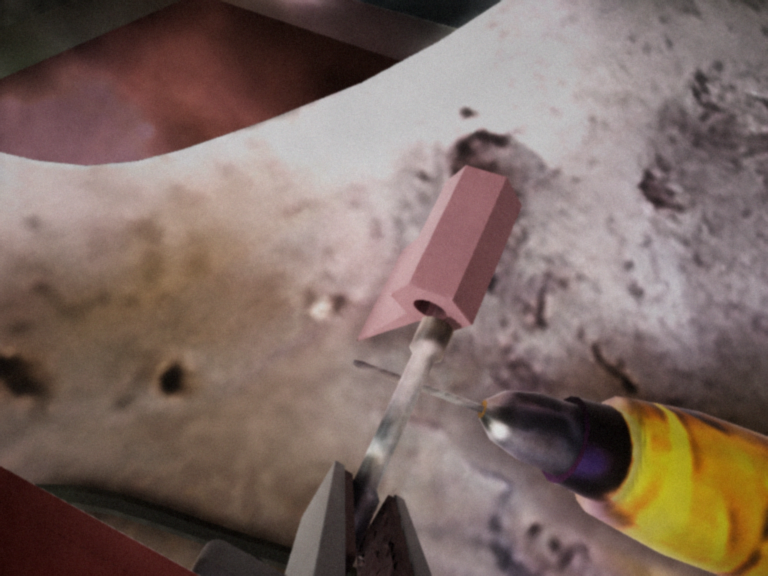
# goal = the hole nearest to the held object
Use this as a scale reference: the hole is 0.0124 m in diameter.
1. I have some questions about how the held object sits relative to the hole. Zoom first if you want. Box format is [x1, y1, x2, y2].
[320, 270, 510, 460]
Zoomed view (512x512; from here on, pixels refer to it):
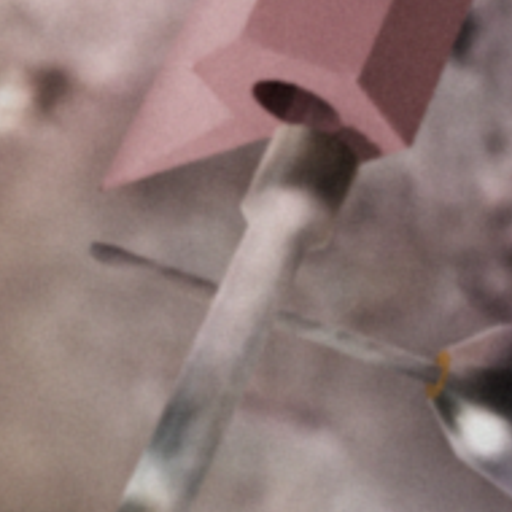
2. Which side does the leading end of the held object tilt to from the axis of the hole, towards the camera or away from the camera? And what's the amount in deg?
1° away
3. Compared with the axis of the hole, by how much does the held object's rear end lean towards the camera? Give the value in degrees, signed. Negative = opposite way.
1
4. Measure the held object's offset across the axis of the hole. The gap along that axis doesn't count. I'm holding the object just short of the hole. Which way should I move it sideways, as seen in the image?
Left.
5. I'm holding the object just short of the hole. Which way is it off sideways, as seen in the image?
Right.
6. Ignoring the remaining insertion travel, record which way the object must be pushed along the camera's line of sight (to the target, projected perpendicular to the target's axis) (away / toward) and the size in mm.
Toward, 3.1 mm
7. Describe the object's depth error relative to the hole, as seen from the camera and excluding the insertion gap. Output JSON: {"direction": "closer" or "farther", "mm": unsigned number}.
{"direction": "farther", "mm": 3.1}
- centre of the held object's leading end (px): x=317, y=149
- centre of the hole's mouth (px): x=296, y=106
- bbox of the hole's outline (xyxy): [251, 79, 342, 133]
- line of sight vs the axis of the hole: 66°
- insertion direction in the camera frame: [0.41, -0.82, 0.40]
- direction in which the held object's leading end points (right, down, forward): [0.42, -0.81, 0.41]
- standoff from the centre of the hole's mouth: 2.9 mm
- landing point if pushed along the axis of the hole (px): x=326, y=130
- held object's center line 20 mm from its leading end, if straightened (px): x=257, y=285
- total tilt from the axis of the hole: 1°
